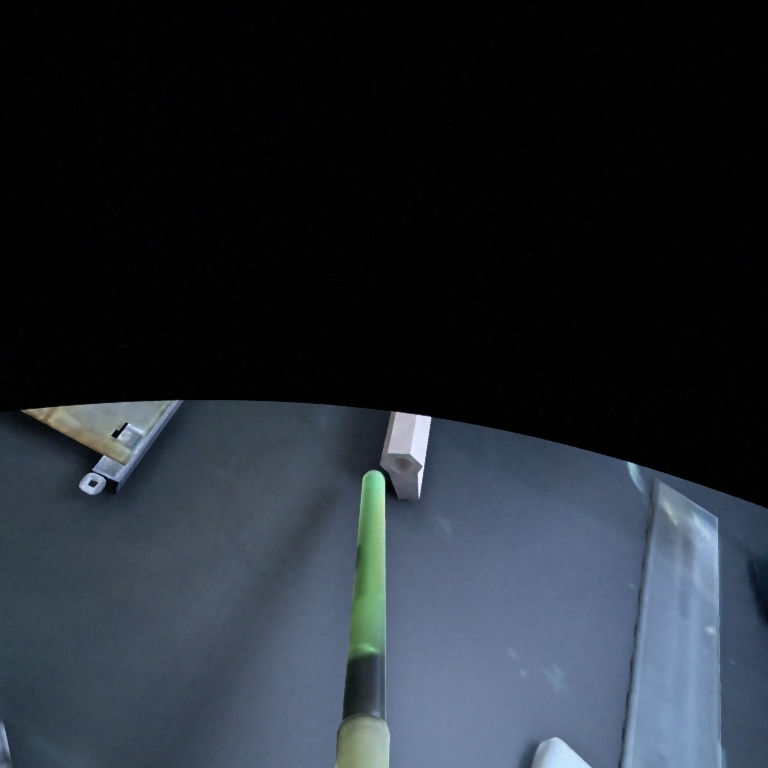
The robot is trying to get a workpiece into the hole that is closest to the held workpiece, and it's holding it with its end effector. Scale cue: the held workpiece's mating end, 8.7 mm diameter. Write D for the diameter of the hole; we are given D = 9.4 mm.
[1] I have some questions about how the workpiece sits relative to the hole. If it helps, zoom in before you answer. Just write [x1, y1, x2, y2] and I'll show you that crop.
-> [330, 430, 460, 560]
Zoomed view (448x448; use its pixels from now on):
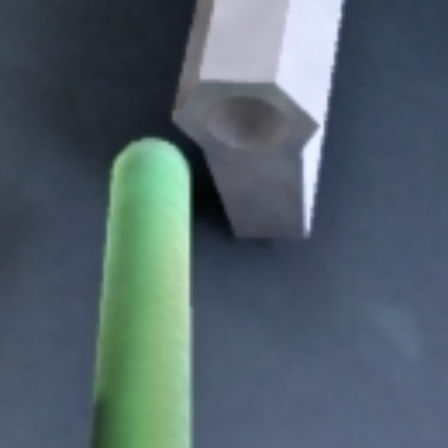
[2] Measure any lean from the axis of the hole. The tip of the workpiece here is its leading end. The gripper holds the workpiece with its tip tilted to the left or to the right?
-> The tip is tilted to the left.
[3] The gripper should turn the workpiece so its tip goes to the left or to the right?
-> So the tip goes to the right.
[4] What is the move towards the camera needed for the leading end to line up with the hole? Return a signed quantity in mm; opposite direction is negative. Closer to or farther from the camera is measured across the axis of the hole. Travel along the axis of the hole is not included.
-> -0.1
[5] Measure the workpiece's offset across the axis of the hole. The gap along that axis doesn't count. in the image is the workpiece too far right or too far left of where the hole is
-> too far left
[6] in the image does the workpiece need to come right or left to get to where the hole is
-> right
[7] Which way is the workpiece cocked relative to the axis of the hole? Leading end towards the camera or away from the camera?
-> Away
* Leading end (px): (151, 161)
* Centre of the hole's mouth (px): (246, 123)
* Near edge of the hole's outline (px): (252, 97)
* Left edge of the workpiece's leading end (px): (116, 156)
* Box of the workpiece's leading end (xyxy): [116, 132, 187, 189]
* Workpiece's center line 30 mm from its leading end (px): (143, 361)
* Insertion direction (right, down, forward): [0.16, -0.68, 0.71]
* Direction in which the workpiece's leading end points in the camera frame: [0.01, -0.47, 0.88]
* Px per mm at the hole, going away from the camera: 5.7
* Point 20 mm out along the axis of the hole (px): (218, 279)
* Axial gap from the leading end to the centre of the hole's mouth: 7.5 mm
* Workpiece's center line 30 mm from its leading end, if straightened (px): (95, 415)
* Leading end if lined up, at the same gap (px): (236, 179)
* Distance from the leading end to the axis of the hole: 9.1 mm
